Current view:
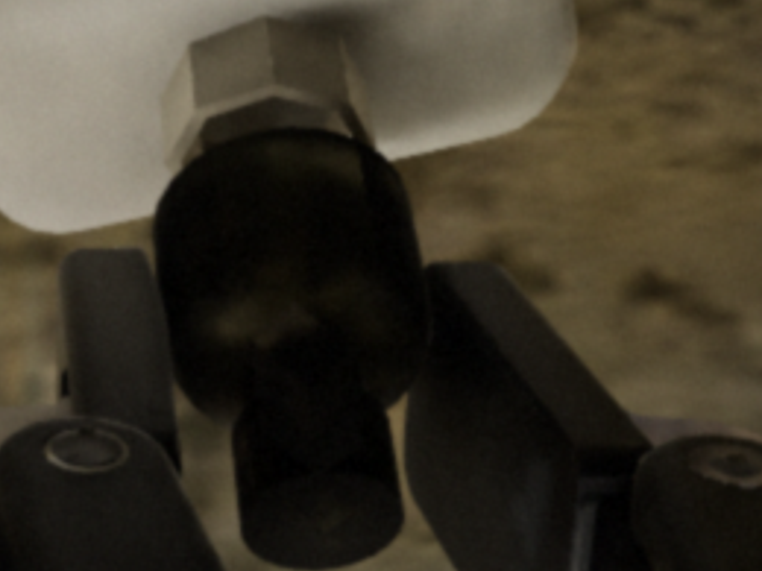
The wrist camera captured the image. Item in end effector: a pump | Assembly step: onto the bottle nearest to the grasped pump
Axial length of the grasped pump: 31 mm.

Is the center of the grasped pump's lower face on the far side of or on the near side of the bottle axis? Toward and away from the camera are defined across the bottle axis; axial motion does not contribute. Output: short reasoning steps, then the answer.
Leading end at (280, 220), bottle at (270, 158)
Gap along the axis ≈ 9.2 mm
Pushed straight on, it lands at (270, 144)
Its miss has a component of 13.4 px to the near side
Scale that way ≈ 7.15 px/mm
Offset = 13.4 / 7.15 = 1.9 mm
Final answer: Near side
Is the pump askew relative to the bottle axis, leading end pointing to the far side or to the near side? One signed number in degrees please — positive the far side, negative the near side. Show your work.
If it were straight, the pump would be seen about 50° from end-on
It's seen about 52° from end-on
Its rear end leans 52 - 50 = 2° to the far side, so its leading end points to the near side
Final answer: -2
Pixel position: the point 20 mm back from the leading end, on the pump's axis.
(307, 412)
